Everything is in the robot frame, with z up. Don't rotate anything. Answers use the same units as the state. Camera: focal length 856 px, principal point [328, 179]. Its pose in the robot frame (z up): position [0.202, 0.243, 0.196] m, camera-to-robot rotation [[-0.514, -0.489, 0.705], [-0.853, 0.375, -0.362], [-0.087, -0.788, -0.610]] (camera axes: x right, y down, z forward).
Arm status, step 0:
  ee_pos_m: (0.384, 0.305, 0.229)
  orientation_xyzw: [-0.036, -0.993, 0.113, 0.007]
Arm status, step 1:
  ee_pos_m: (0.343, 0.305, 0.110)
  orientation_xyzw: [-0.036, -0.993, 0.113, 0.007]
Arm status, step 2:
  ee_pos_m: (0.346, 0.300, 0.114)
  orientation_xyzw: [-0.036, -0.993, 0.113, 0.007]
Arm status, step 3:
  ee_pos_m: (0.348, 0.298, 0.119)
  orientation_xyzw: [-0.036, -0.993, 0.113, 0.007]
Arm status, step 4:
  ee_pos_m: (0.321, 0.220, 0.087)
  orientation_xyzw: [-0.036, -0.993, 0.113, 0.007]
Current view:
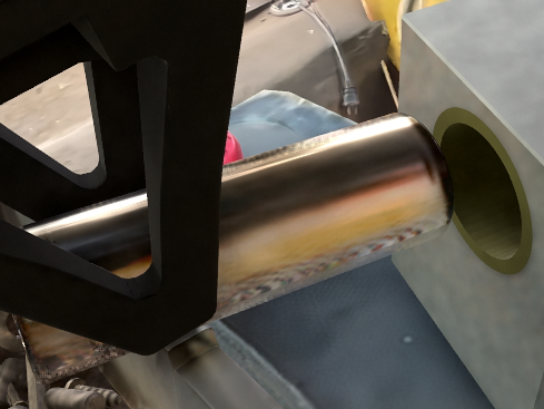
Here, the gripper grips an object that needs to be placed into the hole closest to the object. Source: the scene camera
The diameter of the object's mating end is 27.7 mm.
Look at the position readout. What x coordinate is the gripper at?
0.321 m

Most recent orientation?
[-0.036, -0.993, 0.113, 0.007]

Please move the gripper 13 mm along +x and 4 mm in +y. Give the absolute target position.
(0.334, 0.224, 0.087)

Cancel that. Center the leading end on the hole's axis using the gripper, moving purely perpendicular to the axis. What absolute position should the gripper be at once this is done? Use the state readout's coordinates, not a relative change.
(0.313, 0.221, 0.083)

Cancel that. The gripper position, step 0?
(0.384, 0.305, 0.229)
